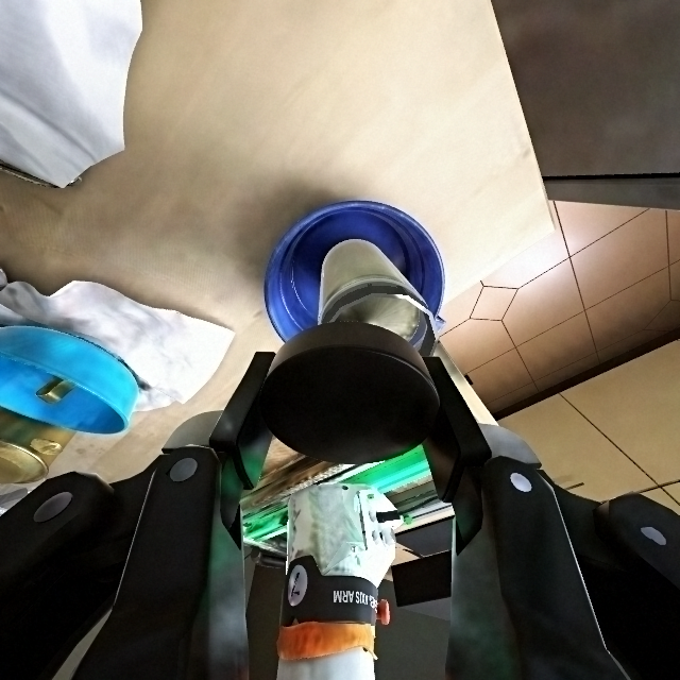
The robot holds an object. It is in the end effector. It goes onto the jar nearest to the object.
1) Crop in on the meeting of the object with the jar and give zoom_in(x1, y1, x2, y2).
zoom_in(200, 200, 480, 480)
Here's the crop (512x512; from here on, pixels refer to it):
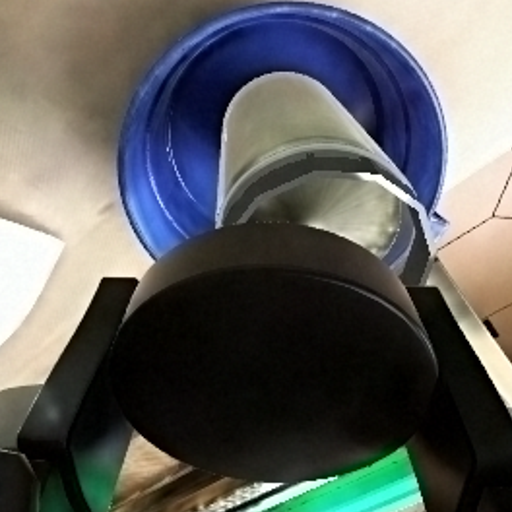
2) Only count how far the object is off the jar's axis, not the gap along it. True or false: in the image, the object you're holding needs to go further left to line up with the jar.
False
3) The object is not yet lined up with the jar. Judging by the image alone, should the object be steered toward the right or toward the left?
Toward the right
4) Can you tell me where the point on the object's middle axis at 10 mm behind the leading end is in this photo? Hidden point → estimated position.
(271, 384)
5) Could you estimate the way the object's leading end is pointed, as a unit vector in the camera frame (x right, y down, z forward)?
[0.02, -0.55, 0.84]
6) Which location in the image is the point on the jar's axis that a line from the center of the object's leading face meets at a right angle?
(342, 325)
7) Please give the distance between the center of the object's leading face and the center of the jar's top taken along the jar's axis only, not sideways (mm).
17 mm
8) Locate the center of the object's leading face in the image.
(271, 341)
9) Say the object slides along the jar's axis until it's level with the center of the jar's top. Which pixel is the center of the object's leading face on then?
(266, 285)
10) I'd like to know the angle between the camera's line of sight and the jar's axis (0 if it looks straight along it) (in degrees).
37 deg
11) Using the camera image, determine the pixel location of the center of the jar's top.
(326, 270)
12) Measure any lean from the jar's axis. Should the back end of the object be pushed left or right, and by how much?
Right, 3°
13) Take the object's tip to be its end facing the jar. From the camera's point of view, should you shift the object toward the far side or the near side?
The near side
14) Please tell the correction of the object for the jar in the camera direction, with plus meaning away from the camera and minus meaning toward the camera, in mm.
-1 mm
